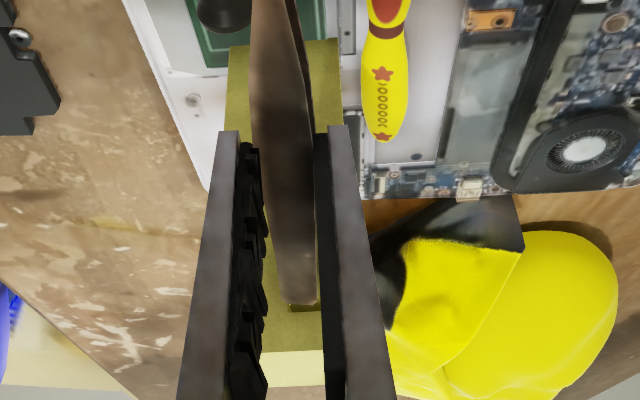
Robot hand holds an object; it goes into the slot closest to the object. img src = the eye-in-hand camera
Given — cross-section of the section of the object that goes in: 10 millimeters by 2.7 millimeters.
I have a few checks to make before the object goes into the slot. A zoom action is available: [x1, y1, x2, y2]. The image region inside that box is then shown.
[230, 230, 340, 340]
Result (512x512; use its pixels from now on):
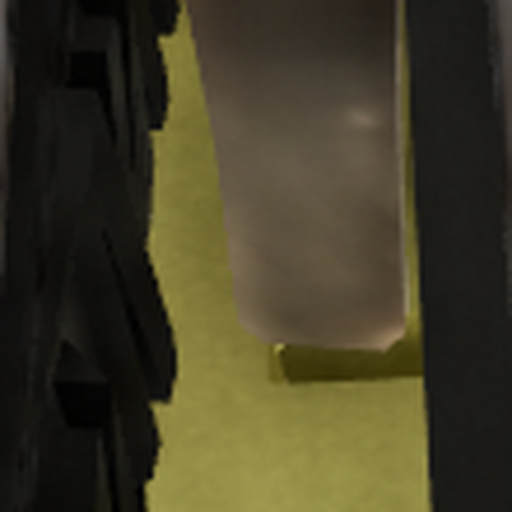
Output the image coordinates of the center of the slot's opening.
[362, 346]
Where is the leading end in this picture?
[324, 331]
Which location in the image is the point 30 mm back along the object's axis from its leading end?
[298, 50]
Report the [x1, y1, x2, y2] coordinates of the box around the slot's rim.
[267, 308, 459, 385]
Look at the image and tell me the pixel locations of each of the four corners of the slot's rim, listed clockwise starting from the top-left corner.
[267, 318], [457, 308], [459, 375], [267, 385]
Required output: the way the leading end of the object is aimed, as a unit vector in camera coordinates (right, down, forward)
[0.02, 0.62, 0.79]
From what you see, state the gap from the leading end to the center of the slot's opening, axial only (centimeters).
0.15 cm
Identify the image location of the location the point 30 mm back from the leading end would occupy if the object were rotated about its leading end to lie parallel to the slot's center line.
[270, 112]
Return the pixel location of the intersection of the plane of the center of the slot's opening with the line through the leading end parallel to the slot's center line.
[326, 339]
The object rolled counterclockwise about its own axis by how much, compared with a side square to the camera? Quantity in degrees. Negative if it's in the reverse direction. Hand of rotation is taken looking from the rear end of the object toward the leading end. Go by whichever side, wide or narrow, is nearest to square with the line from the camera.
-11
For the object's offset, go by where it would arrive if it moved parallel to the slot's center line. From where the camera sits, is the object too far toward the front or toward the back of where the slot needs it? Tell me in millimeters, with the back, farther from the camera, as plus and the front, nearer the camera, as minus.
+1.0 mm
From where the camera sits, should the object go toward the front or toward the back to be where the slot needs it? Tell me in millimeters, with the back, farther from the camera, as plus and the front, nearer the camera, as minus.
-1.0 mm
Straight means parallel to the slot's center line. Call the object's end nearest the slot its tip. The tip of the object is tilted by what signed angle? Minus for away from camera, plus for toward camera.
+6°
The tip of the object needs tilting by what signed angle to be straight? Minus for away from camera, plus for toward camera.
-6°
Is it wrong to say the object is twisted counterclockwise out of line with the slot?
Yes
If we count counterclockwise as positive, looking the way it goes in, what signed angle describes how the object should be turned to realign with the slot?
7°
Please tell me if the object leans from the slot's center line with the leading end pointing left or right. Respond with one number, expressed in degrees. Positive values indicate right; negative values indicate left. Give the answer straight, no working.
-4
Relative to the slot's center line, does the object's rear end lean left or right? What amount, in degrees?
right, 4°
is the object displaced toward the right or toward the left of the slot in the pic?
toward the left
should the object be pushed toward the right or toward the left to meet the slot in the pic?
toward the right
